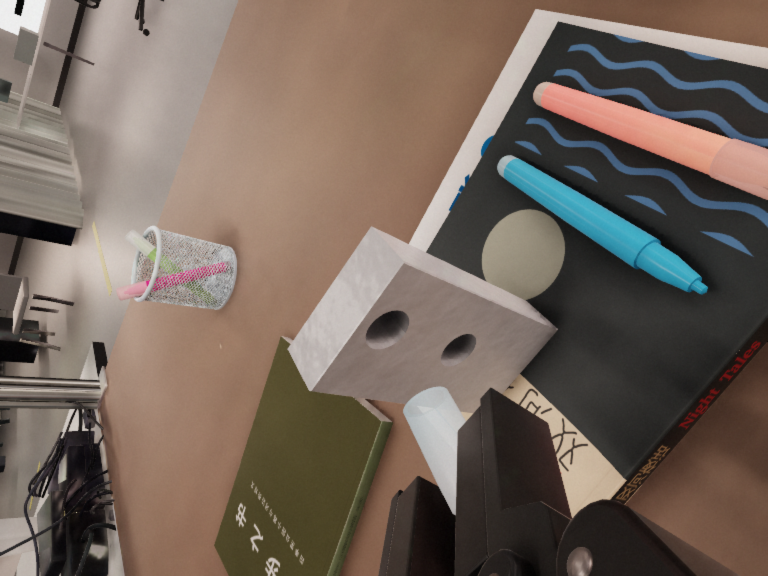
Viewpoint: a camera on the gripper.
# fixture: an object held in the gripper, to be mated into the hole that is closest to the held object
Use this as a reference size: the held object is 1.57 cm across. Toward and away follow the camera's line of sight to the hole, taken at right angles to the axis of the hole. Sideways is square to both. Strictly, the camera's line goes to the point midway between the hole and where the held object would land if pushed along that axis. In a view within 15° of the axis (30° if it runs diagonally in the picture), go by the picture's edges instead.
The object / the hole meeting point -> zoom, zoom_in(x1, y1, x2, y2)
zoom_in(320, 250, 560, 490)
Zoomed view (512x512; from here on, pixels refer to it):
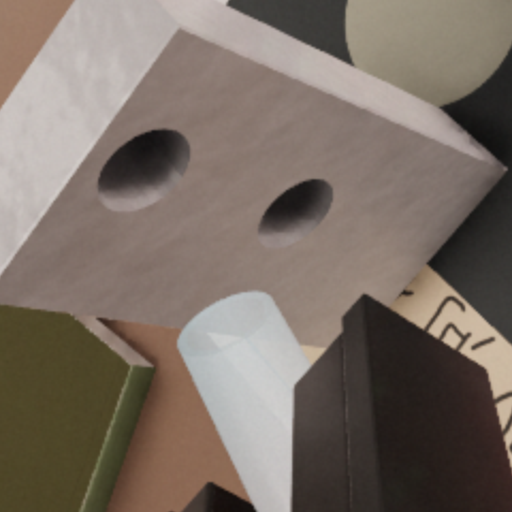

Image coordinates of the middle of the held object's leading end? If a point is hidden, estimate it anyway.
(225, 324)

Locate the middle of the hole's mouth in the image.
(144, 171)

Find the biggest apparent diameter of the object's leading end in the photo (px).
106

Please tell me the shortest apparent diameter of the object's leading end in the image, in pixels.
47

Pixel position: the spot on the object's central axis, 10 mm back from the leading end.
(257, 384)

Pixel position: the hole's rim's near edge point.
(124, 143)

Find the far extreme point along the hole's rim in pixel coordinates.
(163, 197)

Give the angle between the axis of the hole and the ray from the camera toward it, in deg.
52

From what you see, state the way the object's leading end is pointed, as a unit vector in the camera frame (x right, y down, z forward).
[-0.39, -0.68, 0.63]

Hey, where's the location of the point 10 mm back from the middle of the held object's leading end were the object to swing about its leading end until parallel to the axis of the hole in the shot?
(264, 377)

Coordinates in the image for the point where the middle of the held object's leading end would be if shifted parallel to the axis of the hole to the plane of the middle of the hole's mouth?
(124, 184)

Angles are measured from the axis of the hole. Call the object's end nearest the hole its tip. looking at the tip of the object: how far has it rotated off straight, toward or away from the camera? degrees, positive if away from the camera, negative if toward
-4°

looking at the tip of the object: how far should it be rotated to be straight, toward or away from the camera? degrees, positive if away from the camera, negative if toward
+4°

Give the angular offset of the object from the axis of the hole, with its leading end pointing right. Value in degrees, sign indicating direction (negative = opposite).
7

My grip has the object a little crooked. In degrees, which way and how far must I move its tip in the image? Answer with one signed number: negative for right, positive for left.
7°
